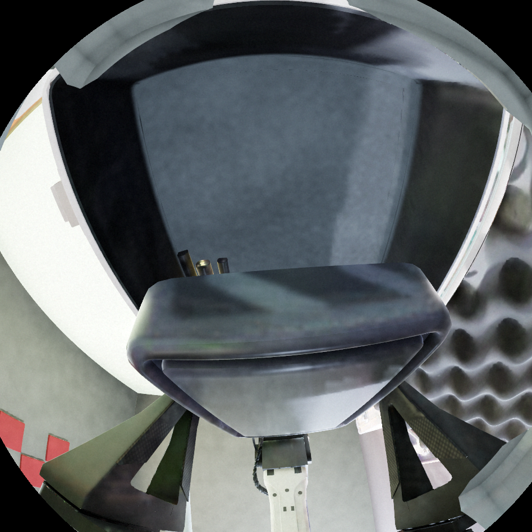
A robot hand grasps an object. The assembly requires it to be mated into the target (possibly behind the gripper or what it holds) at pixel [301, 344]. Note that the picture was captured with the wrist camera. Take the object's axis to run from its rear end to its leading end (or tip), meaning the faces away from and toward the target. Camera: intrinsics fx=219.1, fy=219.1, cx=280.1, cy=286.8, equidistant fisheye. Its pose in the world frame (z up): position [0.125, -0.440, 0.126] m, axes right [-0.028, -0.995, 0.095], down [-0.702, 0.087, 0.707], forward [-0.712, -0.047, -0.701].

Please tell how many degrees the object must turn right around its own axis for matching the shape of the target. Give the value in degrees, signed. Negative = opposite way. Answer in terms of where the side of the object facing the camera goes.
-0.6
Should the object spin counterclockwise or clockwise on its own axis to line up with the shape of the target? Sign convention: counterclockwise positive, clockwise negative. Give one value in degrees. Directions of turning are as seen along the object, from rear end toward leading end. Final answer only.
0.6
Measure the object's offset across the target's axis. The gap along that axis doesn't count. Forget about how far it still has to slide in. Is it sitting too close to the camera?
No
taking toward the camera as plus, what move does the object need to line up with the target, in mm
+7 mm
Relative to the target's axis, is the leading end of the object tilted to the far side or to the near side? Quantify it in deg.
0.6 deg to the far side
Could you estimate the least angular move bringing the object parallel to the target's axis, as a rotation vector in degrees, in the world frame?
[0, -1, 0]
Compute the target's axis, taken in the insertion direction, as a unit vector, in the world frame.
[0.00, 0.00, -1.00]
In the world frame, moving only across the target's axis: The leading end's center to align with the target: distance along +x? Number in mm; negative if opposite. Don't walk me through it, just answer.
8
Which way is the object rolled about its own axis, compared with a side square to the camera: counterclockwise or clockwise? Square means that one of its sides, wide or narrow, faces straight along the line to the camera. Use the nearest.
Clockwise
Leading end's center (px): [288, 381]
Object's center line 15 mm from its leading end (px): [292, 409]
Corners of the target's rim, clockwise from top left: [48, 84], [506, 89], [359, 394], [226, 409]
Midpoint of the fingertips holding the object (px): [291, 387]
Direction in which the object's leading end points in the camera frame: [-0.09, -0.70, 0.71]
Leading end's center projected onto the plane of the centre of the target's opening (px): [285, 353]
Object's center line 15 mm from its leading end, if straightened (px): [292, 409]
